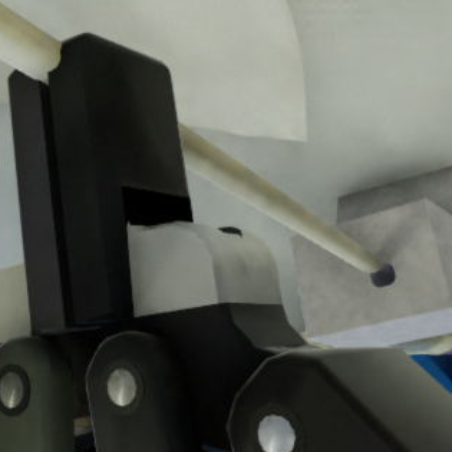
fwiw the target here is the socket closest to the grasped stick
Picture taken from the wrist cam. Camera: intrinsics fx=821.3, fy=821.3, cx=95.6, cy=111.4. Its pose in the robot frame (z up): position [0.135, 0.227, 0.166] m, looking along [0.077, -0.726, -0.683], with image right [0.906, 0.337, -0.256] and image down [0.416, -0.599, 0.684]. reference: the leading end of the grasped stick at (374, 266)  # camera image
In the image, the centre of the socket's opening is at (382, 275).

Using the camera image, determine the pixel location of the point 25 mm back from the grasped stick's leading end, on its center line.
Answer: (329, 238)
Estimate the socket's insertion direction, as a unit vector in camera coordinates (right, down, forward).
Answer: [0.65, 0.32, 0.68]
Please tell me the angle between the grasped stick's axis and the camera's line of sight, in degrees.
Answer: 25
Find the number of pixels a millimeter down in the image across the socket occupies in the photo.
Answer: 4.3
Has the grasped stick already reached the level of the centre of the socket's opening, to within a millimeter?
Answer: yes
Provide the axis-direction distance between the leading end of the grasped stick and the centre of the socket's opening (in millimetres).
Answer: 0.3
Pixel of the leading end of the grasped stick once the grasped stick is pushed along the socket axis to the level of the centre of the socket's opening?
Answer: (374, 266)
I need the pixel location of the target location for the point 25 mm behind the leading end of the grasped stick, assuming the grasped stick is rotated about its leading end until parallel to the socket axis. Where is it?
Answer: (324, 243)
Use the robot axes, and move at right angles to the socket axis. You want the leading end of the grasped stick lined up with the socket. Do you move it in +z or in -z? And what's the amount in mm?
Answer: 2.1 mm +z
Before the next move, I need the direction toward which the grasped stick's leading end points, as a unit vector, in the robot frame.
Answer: [0.77, -0.52, -0.38]
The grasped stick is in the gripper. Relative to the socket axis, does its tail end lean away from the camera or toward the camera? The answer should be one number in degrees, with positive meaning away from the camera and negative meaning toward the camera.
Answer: -1
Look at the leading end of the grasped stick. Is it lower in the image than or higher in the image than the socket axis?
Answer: higher
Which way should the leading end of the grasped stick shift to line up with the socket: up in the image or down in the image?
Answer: down
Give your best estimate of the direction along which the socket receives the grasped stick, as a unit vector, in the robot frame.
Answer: [0.78, -0.47, -0.41]
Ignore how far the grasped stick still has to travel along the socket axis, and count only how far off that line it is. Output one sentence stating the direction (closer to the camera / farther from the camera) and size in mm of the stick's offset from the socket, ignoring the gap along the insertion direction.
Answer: The stick is 2.6 mm farther from the camera.
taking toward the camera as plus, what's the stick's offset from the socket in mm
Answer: -2.6 mm
